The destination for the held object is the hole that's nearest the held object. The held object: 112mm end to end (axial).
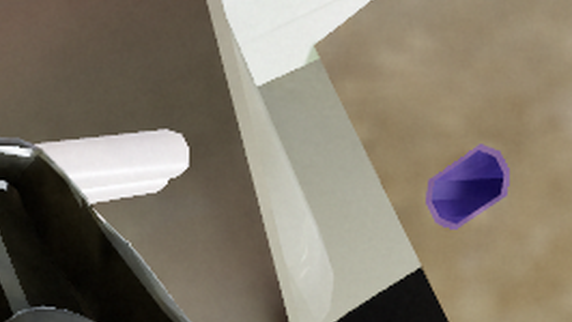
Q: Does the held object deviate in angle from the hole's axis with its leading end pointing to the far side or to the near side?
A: Far side

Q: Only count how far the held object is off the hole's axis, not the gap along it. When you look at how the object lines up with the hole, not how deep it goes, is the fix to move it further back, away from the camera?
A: Yes
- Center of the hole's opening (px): [467, 187]
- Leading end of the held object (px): [162, 160]
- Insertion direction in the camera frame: [0.73, -0.02, 0.68]
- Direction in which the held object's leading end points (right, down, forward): [0.70, -0.09, 0.71]
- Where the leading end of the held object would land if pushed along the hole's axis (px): [483, 151]
